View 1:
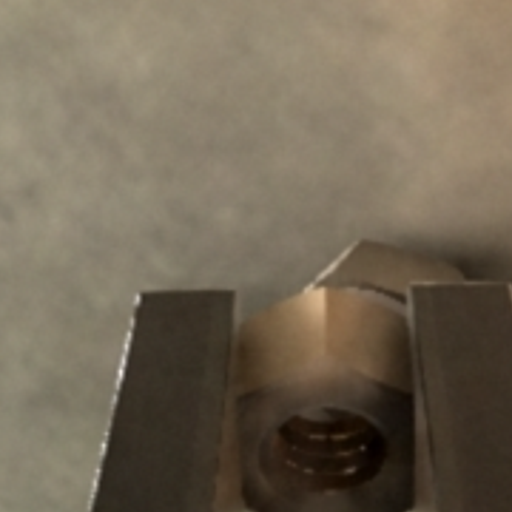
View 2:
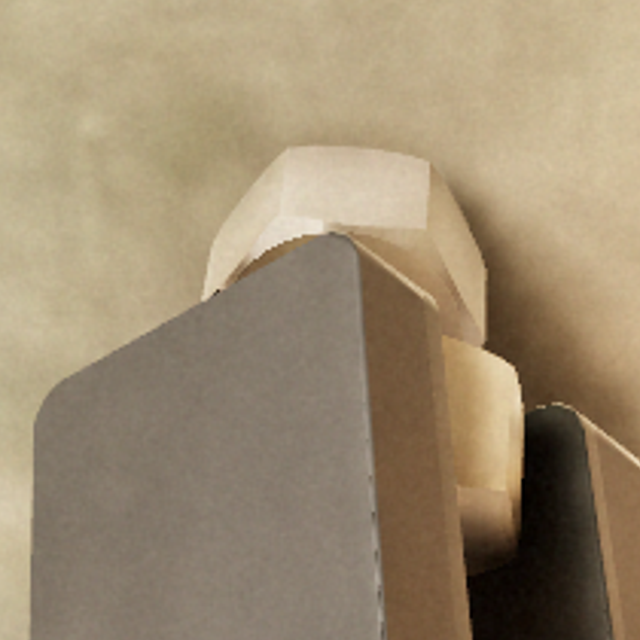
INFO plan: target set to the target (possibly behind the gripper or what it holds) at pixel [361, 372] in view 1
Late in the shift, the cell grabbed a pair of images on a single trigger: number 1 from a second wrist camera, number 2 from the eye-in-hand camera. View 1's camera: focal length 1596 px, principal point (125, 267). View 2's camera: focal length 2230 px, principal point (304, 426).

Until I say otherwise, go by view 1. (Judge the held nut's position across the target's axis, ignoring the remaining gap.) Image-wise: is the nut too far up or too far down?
Too far up

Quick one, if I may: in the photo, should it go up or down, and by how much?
Down, 3 mm

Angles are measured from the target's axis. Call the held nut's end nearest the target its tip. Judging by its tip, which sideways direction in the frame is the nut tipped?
Left

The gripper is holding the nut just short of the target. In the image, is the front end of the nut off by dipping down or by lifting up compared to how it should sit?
up

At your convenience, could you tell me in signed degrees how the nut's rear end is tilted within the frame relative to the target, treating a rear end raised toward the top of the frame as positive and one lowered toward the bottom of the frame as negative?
-14°

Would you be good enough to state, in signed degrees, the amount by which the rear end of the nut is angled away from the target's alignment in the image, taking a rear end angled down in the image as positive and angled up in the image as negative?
+14°
